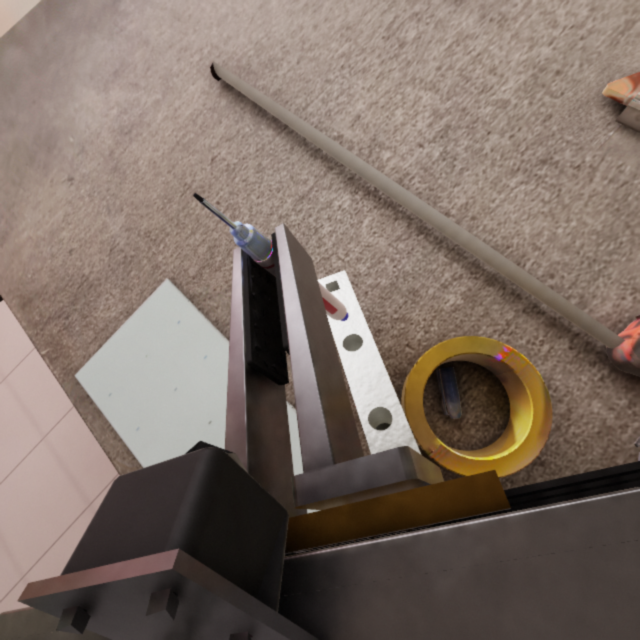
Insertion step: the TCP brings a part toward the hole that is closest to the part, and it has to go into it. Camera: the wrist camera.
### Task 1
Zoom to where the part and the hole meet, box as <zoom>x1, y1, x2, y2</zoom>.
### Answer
<zoom>300, 230, 430, 360</zoom>
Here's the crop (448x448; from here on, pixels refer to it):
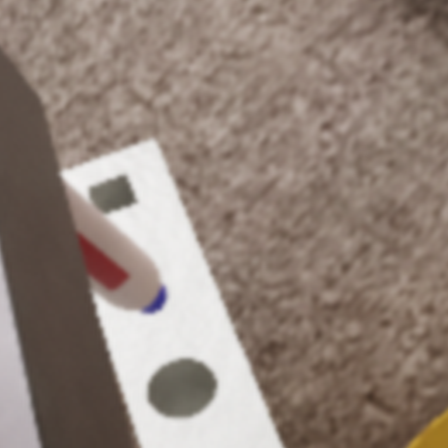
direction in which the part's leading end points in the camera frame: [0.41, 0.27, 0.87]
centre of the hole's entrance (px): (181, 388)
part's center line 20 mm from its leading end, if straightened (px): (127, 226)
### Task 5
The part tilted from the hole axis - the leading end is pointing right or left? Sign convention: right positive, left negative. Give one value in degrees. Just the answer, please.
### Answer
14
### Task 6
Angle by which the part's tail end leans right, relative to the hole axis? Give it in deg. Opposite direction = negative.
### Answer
-14
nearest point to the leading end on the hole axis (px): (151, 297)
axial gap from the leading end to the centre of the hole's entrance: 30.2 mm
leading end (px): (151, 298)
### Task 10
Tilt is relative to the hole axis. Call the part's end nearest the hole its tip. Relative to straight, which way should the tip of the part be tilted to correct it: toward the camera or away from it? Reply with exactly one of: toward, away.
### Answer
toward
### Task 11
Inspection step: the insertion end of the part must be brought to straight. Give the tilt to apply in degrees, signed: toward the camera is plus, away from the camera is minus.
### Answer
16°
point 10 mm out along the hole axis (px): (172, 360)
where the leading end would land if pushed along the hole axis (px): (182, 388)
